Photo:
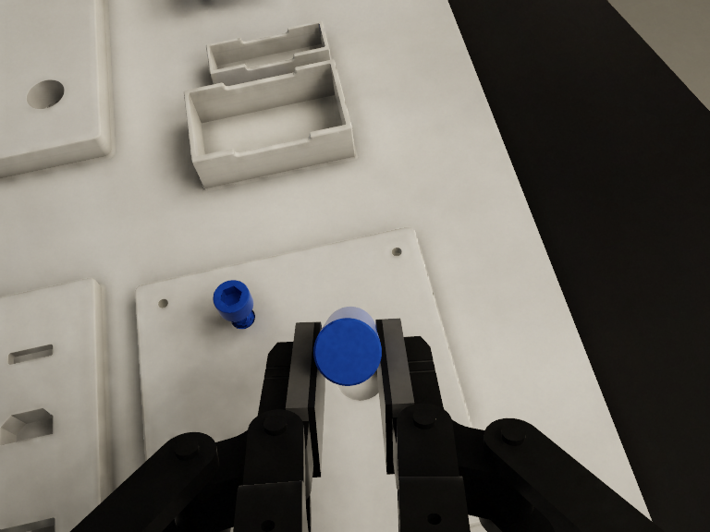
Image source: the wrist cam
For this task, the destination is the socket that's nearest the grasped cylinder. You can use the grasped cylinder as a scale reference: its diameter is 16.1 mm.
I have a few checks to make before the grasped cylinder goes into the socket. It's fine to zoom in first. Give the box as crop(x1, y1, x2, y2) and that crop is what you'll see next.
crop(170, 130, 480, 440)
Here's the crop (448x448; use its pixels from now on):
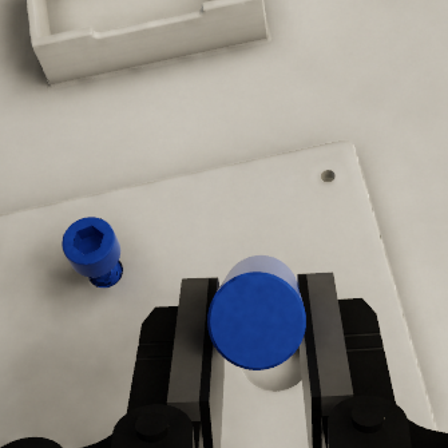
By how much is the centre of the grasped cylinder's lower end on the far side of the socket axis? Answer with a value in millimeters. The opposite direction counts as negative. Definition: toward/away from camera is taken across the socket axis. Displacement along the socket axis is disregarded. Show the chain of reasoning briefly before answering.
Lower end at (260, 293), socket at (275, 356)
Gap along the axis ≈ 35.9 mm
Pushed straight in, it lands at (272, 350)
Its miss has a component of 6.1 px further from the camera
Scale that way ≈ 3.94 px/mm
Offset = 6.1 / 3.94 = 1.5 mm
Answer: +1.5
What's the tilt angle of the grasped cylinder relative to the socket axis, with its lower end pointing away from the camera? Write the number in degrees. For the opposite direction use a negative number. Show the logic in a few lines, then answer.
Lower end at (260, 293)
30 mm back along its center line: (258, 308)
If it were straight, that would be at (247, 230)
The difference has a component of 70.5 px nearer to the camera
At about 4.97 px/mm, that's 70.5 / 4.97 = 14.2 mm
Its top leans asin(14.2 / 30) = 28° that way, so its lower end points further from the camera
Answer: +28
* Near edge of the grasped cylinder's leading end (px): (269, 330)
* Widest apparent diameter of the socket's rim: 71 px
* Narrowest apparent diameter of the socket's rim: 67 px
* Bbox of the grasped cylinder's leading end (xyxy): [222, 255, 298, 331]
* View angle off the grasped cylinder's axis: 5°
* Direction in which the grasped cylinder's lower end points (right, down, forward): [0.01, 0.00, 1.00]
